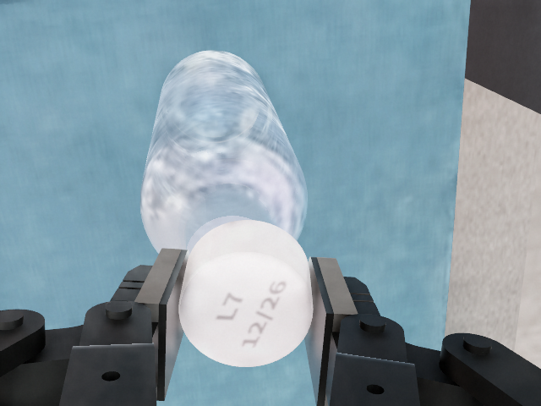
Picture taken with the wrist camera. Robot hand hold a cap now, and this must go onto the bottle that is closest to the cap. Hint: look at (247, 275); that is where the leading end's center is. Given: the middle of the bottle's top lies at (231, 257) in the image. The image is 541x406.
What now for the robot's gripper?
Swing the cap's tail end 6° right, pivoting on its leading end. Shift the cap 4 mm left and 3 mm farther from the camera. Then slide it straight on.
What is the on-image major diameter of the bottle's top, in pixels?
91
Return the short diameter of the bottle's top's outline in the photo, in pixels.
79
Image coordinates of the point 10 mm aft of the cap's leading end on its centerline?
(247, 296)
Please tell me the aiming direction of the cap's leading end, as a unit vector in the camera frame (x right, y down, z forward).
[-0.02, -0.39, 0.92]
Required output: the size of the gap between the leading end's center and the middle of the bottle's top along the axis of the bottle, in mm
17
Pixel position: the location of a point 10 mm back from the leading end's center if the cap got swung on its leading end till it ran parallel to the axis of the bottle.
(251, 296)
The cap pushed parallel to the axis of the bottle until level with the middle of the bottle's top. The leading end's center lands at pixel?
(242, 245)
